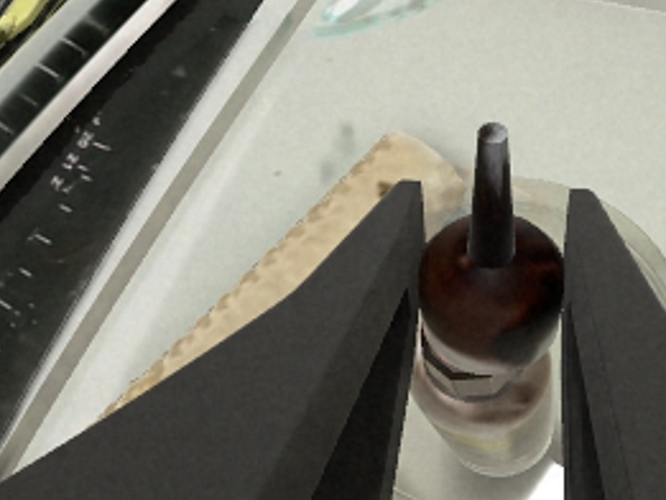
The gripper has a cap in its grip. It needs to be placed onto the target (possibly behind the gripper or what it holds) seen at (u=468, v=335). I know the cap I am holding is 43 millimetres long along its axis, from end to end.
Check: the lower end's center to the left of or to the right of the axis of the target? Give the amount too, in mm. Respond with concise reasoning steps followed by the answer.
Lower end at [490, 319], target at [468, 335]
Gap along the axis ≈ 6.9 mm
Pushed straight on, it lands at [494, 334]
Its miss has a component of 25.6 px right
Scale that way ≈ 6.37 px/mm
Offset = 25.6 / 6.37 = 4.0 mm
Final answer: Right, 4.0 mm
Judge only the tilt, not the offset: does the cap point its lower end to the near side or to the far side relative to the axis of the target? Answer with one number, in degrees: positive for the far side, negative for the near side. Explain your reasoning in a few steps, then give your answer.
If it were straight, the cap would be seen about 20° from end-on
It's seen about 29° from end-on
Its rear end leans 29 - 20 = 9° to the far side, so its lower end points to the near side
Final answer: -9
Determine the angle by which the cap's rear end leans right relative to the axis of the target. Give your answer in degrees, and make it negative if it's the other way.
7
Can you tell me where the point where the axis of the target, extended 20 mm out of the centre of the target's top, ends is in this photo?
[452, 290]
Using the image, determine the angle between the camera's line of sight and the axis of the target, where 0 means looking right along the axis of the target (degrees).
19°
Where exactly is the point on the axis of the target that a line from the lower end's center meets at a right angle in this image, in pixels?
[463, 321]
